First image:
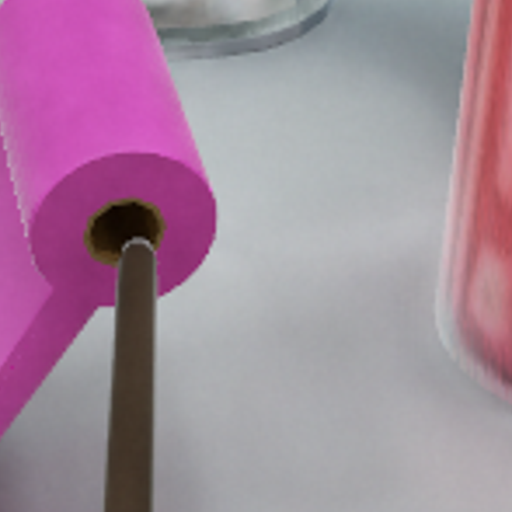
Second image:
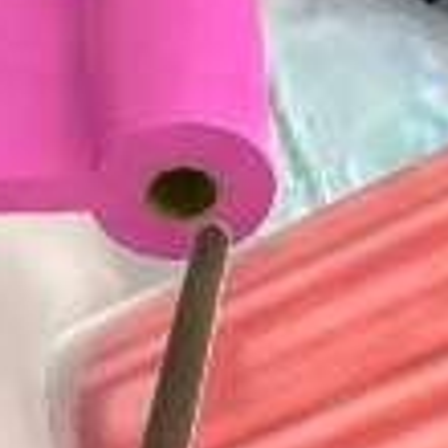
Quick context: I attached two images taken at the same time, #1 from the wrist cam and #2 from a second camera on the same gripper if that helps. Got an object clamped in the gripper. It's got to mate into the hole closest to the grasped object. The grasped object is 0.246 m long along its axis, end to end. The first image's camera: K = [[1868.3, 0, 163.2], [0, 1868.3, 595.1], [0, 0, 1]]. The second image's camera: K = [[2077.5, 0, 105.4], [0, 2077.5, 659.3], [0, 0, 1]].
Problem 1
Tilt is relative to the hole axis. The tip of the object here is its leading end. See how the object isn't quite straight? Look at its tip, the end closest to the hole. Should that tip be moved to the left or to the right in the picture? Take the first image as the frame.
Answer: Left
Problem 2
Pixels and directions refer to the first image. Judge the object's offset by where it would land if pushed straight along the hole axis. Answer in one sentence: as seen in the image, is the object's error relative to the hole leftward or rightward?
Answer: Its error is rightward.
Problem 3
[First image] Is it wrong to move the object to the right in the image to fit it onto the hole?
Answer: Yes
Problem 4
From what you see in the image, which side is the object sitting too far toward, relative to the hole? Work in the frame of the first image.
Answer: The right
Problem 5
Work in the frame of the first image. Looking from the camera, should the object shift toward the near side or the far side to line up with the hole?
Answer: Far side
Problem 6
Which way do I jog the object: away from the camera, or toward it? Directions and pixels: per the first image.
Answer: away
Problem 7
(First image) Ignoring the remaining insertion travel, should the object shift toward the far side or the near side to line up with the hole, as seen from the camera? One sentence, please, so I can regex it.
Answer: It should shift toward the far side.
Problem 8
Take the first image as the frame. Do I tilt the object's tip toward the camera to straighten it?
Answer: No.
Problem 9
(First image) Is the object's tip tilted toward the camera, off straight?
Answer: Yes.
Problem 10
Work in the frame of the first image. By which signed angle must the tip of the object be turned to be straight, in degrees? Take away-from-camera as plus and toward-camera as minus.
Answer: +2°
